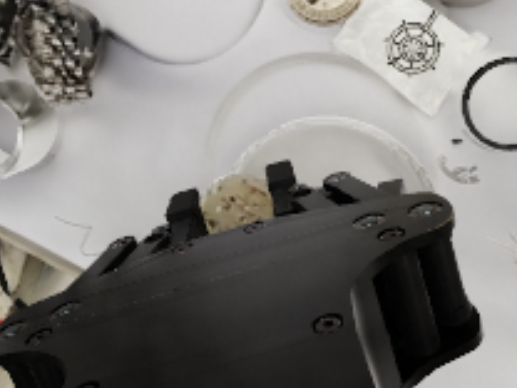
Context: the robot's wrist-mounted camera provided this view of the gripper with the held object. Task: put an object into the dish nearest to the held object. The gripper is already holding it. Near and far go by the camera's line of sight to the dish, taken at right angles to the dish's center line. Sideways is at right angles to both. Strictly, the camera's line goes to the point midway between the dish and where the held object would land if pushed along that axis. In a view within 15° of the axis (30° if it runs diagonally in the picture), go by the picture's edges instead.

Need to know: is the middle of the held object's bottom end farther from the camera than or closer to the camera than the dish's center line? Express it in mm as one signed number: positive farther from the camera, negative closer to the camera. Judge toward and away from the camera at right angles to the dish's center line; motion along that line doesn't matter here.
-0.4

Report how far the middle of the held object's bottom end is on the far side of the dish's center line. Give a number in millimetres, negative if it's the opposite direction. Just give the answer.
-0.4

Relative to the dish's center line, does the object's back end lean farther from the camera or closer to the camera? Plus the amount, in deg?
Farther, 3 deg
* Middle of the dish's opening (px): (325, 232)
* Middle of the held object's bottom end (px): (242, 216)
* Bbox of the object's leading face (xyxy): [199, 172, 286, 258]
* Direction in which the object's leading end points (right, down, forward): [0.18, -0.18, 0.97]

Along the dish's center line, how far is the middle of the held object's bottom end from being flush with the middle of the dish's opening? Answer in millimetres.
Unclear at this size: roughly 15 to 36 mm. A closer look would settle it.
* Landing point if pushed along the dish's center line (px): (258, 195)
